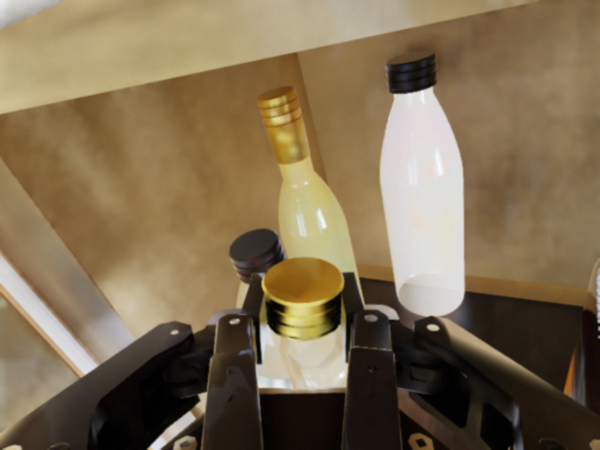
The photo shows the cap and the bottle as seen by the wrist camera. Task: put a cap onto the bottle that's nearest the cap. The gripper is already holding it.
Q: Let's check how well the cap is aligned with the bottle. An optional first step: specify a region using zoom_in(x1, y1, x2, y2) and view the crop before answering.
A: zoom_in(220, 230, 400, 410)
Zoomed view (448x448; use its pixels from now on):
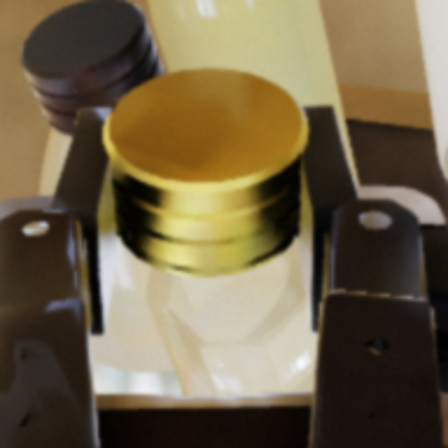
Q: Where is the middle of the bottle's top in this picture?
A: x=236, y=272
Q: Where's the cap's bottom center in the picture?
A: x=208, y=206
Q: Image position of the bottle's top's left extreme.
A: x=147, y=305
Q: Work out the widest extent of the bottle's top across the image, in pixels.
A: 189 px
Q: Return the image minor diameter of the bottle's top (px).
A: 149 px
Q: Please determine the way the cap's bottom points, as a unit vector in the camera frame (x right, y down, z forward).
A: [0.04, 0.89, 0.46]
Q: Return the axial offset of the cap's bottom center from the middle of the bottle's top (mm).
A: 7 mm
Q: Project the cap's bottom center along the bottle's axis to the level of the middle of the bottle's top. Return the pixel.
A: x=218, y=233
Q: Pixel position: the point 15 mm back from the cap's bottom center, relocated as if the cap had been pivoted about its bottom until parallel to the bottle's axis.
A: x=187, y=144
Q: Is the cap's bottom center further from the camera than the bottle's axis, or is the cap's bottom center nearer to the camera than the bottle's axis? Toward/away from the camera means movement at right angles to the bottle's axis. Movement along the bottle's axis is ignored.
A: further
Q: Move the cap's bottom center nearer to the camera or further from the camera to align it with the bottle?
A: nearer
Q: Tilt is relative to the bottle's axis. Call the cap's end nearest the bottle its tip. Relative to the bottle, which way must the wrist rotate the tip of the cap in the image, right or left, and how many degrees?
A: Right, 13 degrees
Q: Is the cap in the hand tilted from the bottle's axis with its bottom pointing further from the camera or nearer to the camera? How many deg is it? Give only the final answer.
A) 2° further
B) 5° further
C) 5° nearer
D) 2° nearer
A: D
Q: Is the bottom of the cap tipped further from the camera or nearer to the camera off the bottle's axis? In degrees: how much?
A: nearer, 2°
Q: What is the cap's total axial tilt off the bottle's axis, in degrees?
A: 13°
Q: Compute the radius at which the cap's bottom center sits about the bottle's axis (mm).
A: 10 mm
